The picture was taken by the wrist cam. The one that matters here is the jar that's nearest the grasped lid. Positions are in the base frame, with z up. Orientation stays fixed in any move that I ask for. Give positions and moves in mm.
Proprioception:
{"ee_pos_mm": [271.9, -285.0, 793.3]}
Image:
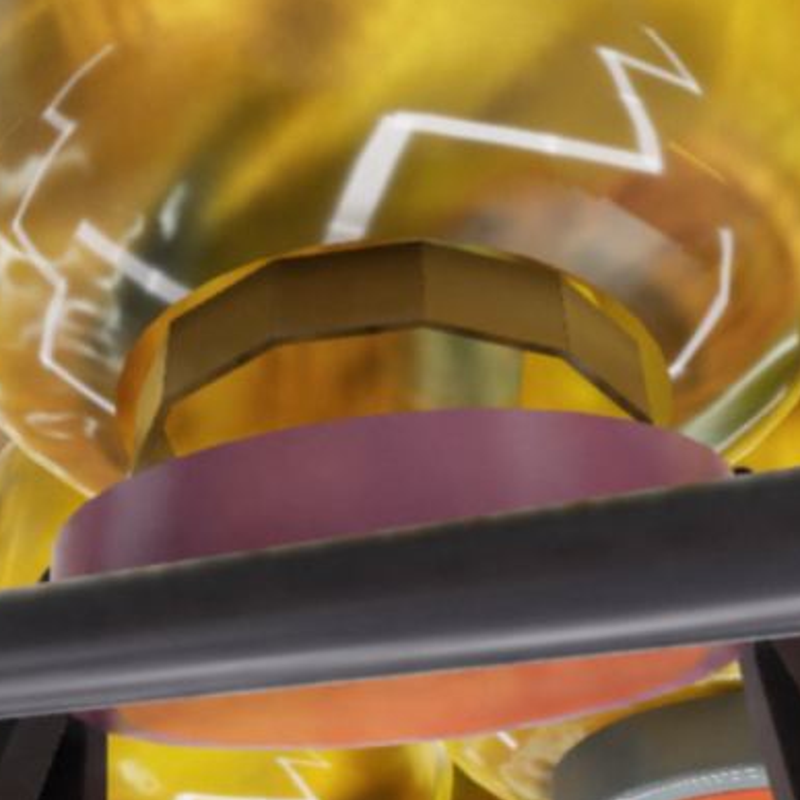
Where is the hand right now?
[271.9, -285.0, 793.3]

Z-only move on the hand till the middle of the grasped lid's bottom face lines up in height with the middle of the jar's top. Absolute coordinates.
[271.9, -285.0, 781.1]

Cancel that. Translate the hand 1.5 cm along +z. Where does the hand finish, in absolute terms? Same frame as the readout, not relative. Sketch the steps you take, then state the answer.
Now at [271.9, -285.0, 793.3]
Move by [0.0, 0.0, 15.0]
x: 271.9 + 0.0 = 271.9
y: -285.0 + 0.0 = -285.0
z: 793.3 + 15.0 = 808.3
Answer: [271.9, -285.0, 808.3]
